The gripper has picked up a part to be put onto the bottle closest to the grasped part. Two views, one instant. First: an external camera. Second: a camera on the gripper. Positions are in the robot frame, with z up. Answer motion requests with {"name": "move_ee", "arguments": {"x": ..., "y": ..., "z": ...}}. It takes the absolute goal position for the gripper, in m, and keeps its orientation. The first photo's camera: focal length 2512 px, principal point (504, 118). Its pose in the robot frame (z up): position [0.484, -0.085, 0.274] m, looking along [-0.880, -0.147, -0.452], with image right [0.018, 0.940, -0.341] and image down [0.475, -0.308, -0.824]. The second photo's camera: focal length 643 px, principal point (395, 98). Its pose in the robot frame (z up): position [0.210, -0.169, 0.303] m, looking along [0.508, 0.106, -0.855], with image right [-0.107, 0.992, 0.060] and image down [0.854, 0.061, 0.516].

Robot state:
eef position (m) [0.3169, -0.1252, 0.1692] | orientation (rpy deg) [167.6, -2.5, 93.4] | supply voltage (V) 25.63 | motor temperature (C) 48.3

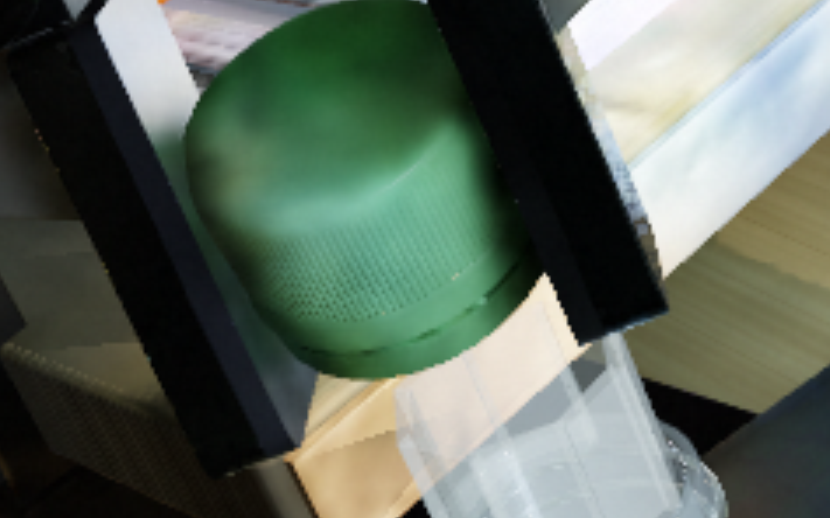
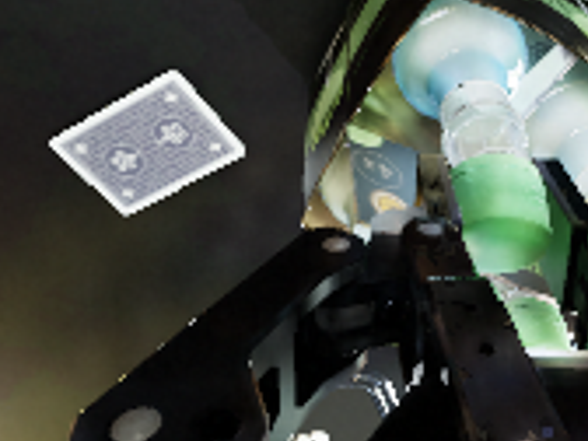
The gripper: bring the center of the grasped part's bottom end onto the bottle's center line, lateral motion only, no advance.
{"name": "move_ee", "arguments": {"x": 0.3218, "y": -0.1210, "z": 0.1692}}
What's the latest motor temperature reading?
48.3 C
